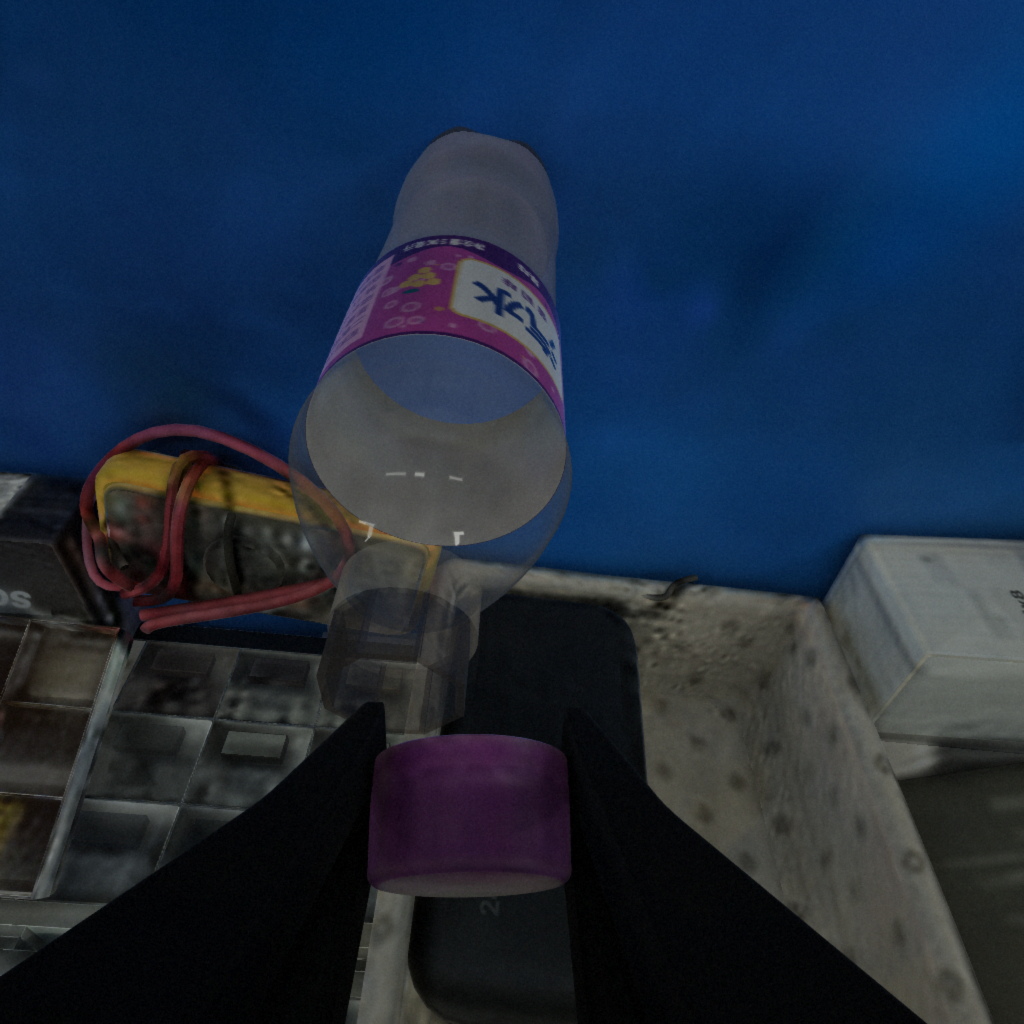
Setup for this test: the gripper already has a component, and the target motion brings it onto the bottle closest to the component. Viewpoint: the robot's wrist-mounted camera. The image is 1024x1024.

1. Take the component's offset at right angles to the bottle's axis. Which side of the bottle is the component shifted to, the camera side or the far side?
The far side, 3.2 mm.

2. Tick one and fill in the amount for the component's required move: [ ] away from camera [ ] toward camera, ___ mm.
Toward camera, 3.2 mm

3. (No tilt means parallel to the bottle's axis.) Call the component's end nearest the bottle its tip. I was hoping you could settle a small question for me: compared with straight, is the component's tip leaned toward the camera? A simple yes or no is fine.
Yes

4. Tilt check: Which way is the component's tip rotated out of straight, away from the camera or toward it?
The tip is rotated 11° toward the camera.

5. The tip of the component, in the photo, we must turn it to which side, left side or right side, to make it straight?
right

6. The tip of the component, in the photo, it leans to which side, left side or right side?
left

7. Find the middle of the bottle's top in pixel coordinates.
(392, 696)

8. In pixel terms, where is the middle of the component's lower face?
(471, 763)

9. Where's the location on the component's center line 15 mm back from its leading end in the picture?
(470, 870)

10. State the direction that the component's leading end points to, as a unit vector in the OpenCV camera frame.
[-0.02, -0.81, 0.58]

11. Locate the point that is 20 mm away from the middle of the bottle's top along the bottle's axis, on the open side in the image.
(369, 822)

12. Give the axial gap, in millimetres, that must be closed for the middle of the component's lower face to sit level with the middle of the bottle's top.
8.3 mm

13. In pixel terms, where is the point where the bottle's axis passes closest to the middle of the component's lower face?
(383, 744)

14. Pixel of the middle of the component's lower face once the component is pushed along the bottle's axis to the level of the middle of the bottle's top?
(474, 715)
